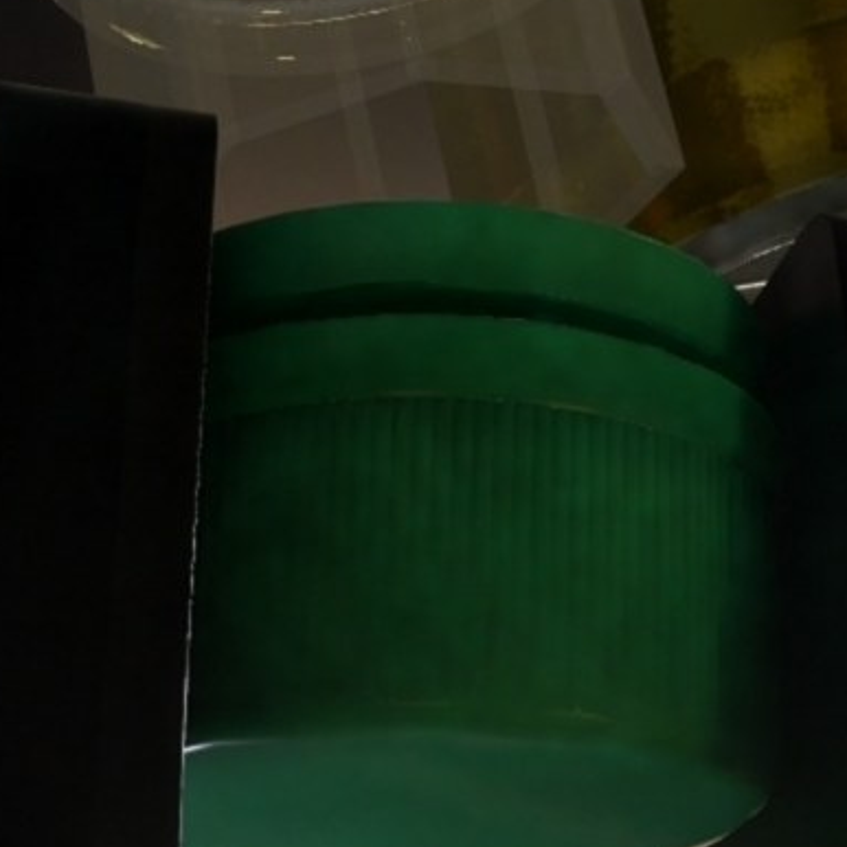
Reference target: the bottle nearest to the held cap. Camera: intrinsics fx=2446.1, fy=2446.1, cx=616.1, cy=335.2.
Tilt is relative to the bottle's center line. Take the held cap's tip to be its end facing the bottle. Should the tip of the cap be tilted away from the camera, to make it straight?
No
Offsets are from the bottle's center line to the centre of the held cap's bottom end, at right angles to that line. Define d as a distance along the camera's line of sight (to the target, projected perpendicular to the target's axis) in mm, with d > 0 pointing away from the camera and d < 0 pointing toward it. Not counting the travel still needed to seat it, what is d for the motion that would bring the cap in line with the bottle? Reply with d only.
-5.5
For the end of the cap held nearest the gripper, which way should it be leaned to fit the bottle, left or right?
right
